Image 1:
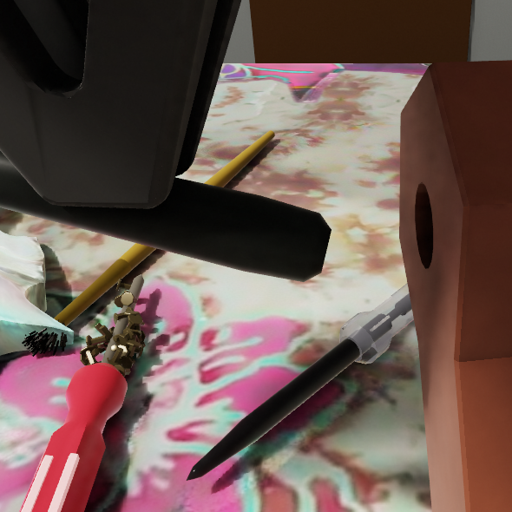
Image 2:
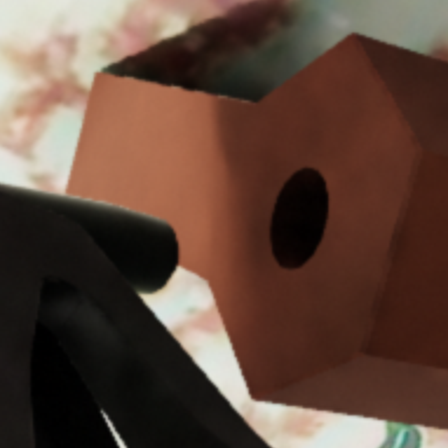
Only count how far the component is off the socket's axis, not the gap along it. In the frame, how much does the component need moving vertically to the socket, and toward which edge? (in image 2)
8.4 mm, toward the top edge
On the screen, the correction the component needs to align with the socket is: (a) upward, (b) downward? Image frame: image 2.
(a) upward
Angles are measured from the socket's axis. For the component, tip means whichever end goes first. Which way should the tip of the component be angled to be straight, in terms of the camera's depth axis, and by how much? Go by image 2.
Toward the camera, 18°
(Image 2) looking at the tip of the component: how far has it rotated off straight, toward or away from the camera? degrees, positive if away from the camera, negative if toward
+18°
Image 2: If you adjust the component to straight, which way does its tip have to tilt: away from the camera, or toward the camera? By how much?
Toward the camera, 18 degrees
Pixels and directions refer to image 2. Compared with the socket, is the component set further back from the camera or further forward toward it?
Further back
